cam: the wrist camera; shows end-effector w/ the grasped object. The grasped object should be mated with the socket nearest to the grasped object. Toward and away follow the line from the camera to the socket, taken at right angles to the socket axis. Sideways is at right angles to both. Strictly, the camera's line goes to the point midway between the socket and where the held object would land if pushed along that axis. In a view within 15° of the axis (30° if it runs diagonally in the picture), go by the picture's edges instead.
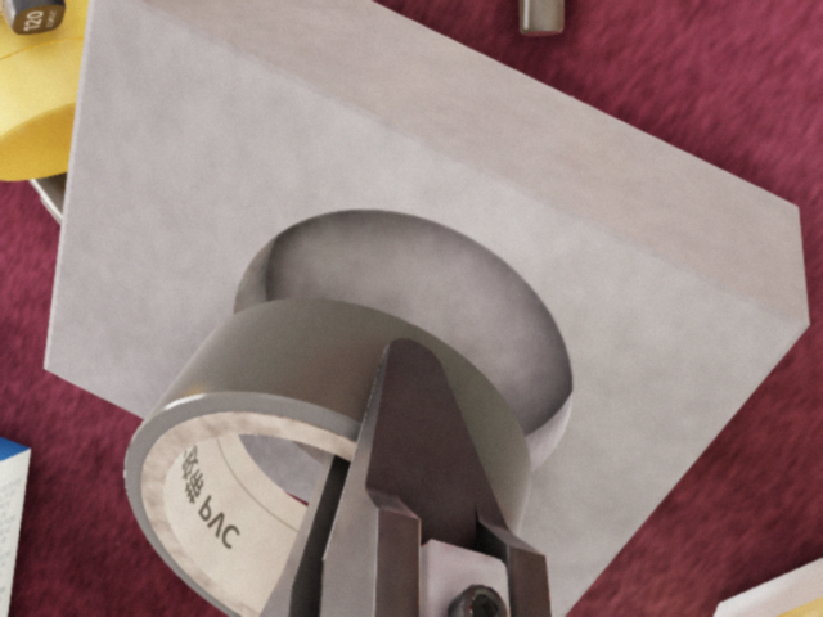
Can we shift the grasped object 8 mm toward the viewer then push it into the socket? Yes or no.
No. Swing the grasped object's rear end 3.5 degrees toward the viewer, pivoting on its leading end. Then make that move, and guide it straight in.
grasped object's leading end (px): (355, 440)
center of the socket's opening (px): (394, 368)
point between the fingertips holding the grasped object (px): (397, 348)
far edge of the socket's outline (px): (338, 473)
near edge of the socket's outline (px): (466, 235)
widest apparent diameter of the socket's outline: 357 px
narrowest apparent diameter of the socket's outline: 269 px
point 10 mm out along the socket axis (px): (374, 406)
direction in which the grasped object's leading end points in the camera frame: [0.29, -0.59, 0.75]
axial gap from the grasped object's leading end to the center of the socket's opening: 10 mm
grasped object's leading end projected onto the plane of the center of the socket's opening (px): (376, 401)
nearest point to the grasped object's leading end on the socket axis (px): (374, 407)
